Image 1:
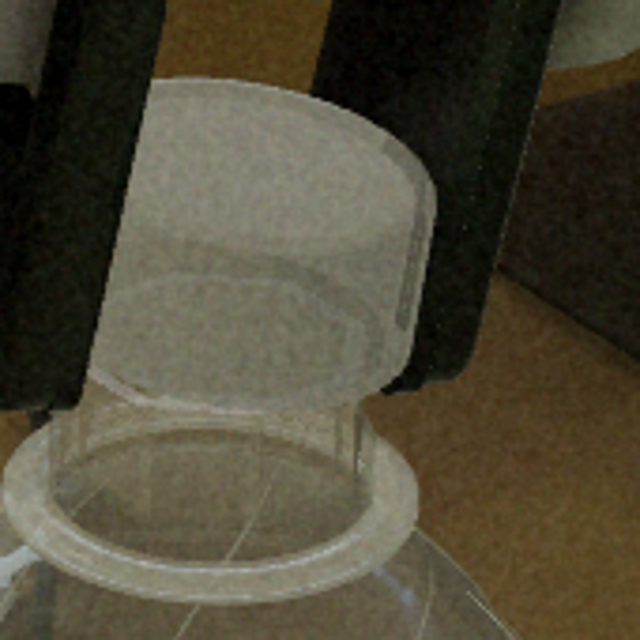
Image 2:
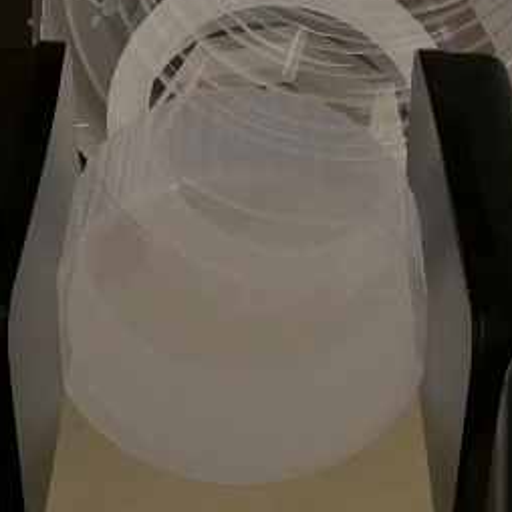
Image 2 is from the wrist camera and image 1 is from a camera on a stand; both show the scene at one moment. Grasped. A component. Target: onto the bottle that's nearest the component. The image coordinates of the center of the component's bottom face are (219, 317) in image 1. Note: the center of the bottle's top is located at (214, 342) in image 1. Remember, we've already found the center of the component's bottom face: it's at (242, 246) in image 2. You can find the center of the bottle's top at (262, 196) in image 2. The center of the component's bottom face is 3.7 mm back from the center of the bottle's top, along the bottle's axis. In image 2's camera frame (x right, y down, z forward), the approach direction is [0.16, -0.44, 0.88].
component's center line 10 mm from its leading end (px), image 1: (241, 200)
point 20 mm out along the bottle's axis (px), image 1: (221, 104)
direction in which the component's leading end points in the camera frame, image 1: [-0.15, 0.89, 0.42]
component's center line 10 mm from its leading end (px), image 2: (239, 315)
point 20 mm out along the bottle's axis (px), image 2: (224, 320)
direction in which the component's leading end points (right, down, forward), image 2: [0.04, -0.49, 0.87]
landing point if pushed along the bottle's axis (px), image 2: (249, 225)
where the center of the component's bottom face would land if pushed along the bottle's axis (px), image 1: (218, 361)

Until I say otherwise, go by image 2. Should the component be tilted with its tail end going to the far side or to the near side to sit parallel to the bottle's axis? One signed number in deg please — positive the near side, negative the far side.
1.4

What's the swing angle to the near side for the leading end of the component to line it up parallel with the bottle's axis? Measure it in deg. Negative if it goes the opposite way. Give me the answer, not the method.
-1.4

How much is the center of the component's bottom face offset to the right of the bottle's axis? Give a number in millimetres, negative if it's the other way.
-0.4

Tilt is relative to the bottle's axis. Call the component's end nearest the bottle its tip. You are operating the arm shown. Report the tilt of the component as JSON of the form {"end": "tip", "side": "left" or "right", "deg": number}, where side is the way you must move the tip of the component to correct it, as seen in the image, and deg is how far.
{"end": "tip", "side": "right", "deg": 7.7}

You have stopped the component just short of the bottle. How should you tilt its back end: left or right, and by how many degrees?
Left, 7.7°

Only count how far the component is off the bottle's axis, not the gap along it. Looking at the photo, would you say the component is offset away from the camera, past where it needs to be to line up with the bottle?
Yes

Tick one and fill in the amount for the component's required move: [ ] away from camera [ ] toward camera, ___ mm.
Toward camera, 3.0 mm

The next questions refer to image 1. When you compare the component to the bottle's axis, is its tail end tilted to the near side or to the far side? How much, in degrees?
0.4° to the far side
